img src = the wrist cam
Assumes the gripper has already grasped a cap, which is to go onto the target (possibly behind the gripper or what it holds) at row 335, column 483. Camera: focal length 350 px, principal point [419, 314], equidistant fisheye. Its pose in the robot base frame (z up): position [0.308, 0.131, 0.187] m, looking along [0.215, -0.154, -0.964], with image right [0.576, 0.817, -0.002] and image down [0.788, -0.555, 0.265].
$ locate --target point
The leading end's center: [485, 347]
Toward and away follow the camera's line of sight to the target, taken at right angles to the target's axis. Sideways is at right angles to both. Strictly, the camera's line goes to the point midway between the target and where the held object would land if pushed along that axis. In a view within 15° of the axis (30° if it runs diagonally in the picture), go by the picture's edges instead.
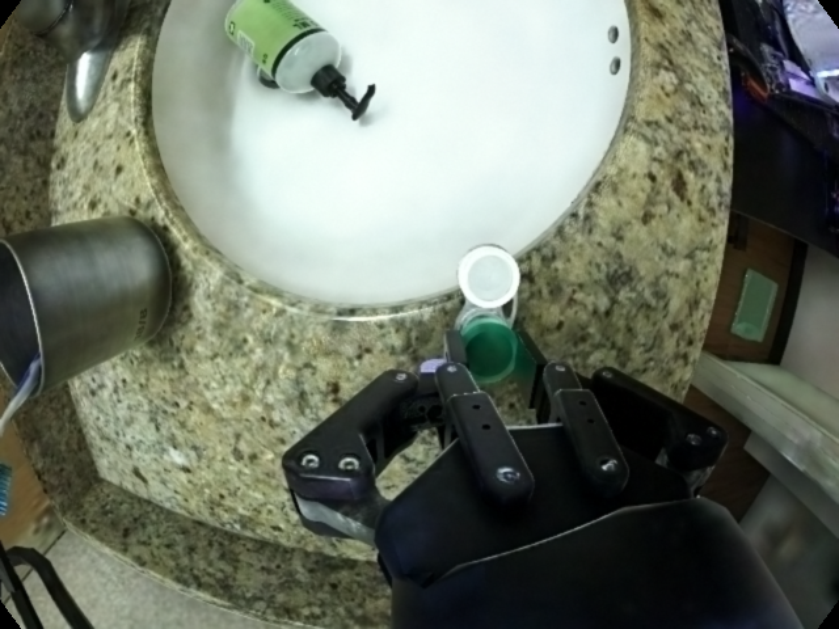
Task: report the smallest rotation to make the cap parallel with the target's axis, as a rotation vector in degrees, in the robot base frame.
[0, 0, 0]
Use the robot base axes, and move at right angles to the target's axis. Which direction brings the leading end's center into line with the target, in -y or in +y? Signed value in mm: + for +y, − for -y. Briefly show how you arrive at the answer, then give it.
Move right ≈ 2.2 mm, along [0.11, 0.99, 0.00]
Move away from the camera ≈ -1.5 mm, along [0.99, -0.11, 0.00]
y: 2.2 × 0.99 + -1.5 × -0.11 = 2.3 mm
Answer: 2.3
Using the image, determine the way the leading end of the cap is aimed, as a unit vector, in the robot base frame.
[0.00, 0.00, -1.00]
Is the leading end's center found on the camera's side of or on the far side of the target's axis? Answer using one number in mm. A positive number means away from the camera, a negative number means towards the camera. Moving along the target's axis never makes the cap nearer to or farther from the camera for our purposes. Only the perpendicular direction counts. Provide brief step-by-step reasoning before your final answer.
Leading end at [485, 347], target at [483, 335]
Gap along the axis ≈ 12.2 mm
Pushed straight on, it lands at [481, 339]
Its miss has a component of 2.7 px away from the camera
Scale that way ≈ 1.76 px/mm
Offset = 2.7 / 1.76 = 1.5 mm
Answer: 1.5
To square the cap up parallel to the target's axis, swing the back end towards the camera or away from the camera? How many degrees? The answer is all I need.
0 degrees
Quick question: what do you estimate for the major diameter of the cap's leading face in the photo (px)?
62 px
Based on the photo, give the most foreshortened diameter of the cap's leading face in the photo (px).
56 px
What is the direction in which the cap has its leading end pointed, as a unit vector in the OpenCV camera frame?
[0.01, -0.26, 0.96]
